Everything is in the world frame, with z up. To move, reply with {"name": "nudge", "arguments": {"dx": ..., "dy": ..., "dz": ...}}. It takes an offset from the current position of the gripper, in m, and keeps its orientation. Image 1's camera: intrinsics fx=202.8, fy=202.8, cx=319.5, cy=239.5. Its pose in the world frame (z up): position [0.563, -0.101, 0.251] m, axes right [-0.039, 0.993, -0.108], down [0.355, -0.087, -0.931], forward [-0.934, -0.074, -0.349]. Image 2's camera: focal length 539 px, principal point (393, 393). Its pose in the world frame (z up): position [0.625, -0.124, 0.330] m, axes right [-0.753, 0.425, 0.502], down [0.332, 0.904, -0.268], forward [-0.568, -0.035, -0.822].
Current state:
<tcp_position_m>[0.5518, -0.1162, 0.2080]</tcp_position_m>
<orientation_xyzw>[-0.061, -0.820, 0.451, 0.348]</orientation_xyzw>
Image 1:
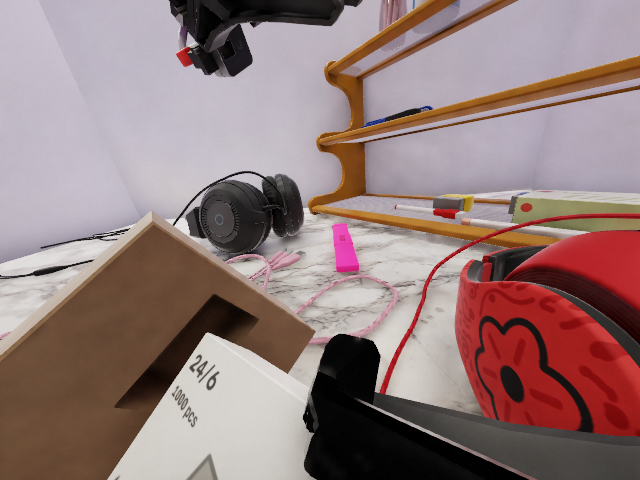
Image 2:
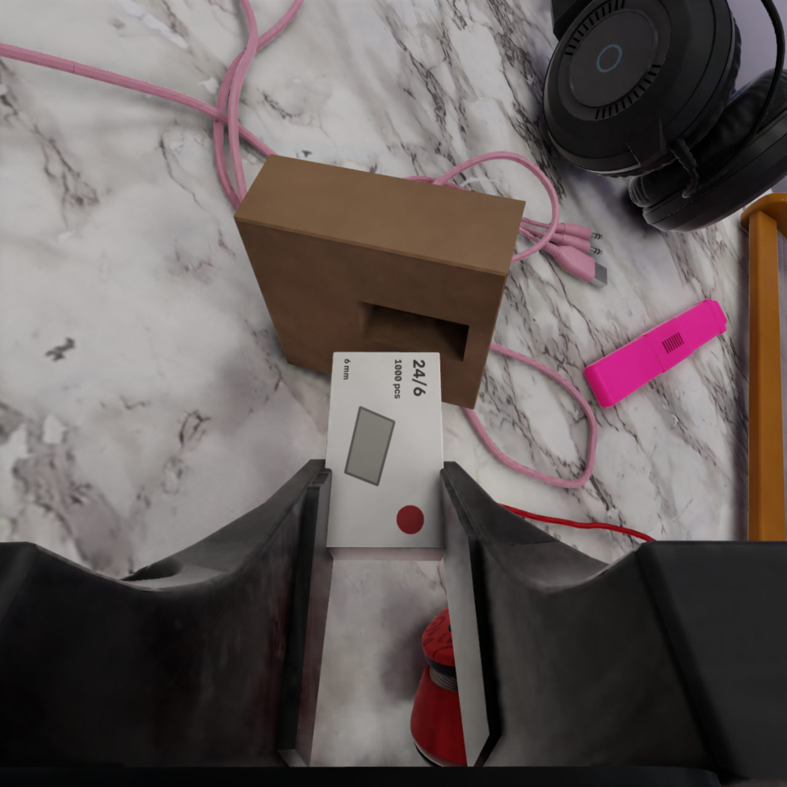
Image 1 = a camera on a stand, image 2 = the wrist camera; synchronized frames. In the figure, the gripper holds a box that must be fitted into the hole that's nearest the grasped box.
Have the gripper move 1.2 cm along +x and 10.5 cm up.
{"name": "nudge", "arguments": {"dx": 0.0120, "dy": 0.0000, "dz": 0.1050}}
